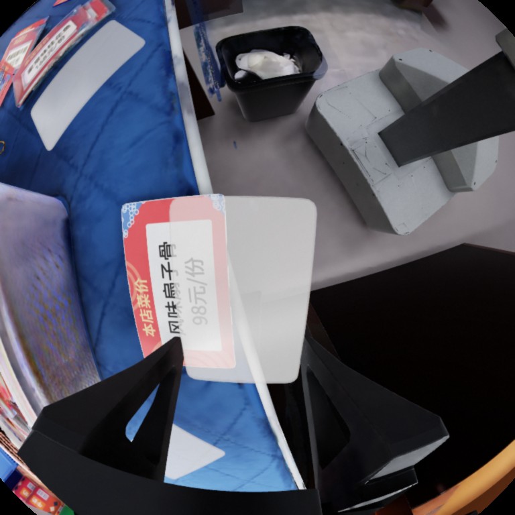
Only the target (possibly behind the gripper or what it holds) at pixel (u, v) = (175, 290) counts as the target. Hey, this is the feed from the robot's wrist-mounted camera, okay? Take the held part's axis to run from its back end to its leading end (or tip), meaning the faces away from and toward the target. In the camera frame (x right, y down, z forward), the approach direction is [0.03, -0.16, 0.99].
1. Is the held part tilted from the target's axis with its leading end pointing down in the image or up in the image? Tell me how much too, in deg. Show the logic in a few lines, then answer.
Leading end at (241, 305)
10 mm back along its center line: (239, 316)
If it were straight, that would be at (238, 314)
The difference has a component of 2.3 px down in the image
At about 2.24 px/mm, that's 2.3 / 2.24 = 1.0 mm
Its back end leans asin(1.0 / 10) = 6° that way, so its leading end points up in the image
Final answer: up, 6 degrees
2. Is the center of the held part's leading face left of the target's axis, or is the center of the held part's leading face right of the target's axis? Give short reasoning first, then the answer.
Leading end at (241, 305), target at (175, 290)
Gap along the axis ≈ 5.6 mm
Pushed straight on, it lands at (242, 301)
Its miss has a component of 67.1 px right
Scale that way ≈ 2.04 px/mm
Offset = 67.1 / 2.04 = 32.9 mm
Final answer: right
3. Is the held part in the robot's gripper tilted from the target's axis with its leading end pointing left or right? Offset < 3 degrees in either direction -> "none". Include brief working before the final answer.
Leading end at (241, 305)
10 mm back along its center line: (239, 316)
If it were straight, that would be at (238, 314)
The difference has a component of 0.6 px right
At about 2.45 px/mm, that's 0.6 / 2.45 = 0.2 mm
Its back end leans asin(0.2 / 10) = 1° that way, so its leading end points left
Final answer: none
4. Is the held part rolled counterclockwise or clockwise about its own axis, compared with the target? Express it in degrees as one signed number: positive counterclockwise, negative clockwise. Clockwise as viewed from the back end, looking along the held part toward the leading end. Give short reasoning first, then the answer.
Across its leading end, its midline runs from (176, 302) to (307, 306)
Matched to the target, that would run from (177, 306) to (307, 303)
So it's rolled about 4° clockwise
Final answer: -4
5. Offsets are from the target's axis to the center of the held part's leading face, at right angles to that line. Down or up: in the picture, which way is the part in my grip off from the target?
down
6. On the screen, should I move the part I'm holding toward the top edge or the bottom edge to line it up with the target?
top
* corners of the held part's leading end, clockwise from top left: (170, 196), (317, 199), (296, 381), (188, 376)
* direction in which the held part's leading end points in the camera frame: [0.00, -0.26, 0.96]
